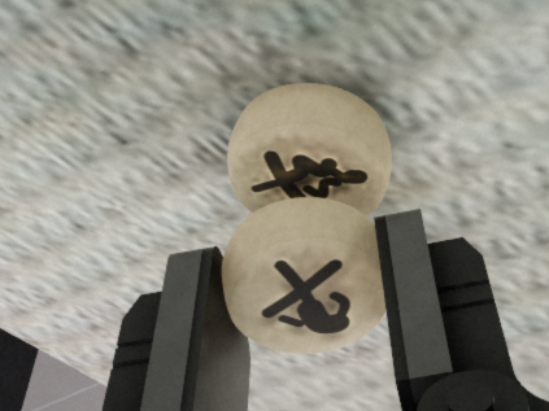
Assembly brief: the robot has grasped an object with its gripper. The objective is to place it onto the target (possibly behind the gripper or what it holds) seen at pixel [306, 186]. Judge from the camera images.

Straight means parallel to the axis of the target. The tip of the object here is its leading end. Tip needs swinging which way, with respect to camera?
Toward the camera.

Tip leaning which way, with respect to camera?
Away from the camera.

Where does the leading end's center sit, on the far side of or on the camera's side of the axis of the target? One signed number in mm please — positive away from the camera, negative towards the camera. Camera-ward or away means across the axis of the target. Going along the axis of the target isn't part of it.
6

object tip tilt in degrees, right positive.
-7

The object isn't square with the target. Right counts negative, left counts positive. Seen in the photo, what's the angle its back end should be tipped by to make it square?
7°

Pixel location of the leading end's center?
[305, 252]

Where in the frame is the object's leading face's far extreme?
[300, 306]

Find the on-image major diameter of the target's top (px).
155

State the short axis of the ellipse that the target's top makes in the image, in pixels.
104

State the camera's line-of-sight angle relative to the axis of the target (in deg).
48

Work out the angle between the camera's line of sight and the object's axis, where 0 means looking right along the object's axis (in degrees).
44

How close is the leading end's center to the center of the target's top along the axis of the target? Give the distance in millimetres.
8 mm

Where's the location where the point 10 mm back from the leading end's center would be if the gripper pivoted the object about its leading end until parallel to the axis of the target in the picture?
[299, 306]

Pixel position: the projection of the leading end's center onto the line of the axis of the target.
[302, 227]

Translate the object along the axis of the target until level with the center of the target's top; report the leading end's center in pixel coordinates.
[309, 212]
